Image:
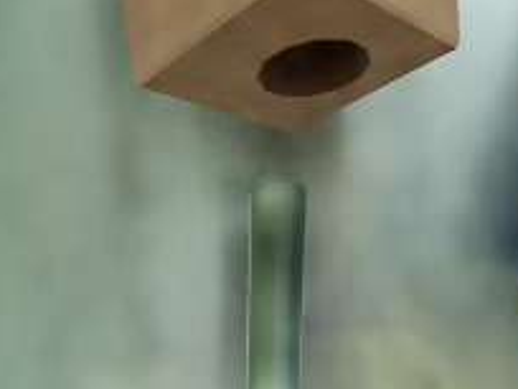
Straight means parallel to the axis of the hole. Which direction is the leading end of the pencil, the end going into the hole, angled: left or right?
right

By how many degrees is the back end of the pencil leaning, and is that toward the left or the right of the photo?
8°, toward the left.

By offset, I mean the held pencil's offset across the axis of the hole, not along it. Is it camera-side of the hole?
No.

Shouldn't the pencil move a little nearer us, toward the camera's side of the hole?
Yes

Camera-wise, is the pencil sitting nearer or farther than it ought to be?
farther

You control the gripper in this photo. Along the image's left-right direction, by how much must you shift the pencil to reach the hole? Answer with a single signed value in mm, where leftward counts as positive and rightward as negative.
-5.7 mm

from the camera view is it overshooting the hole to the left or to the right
to the left
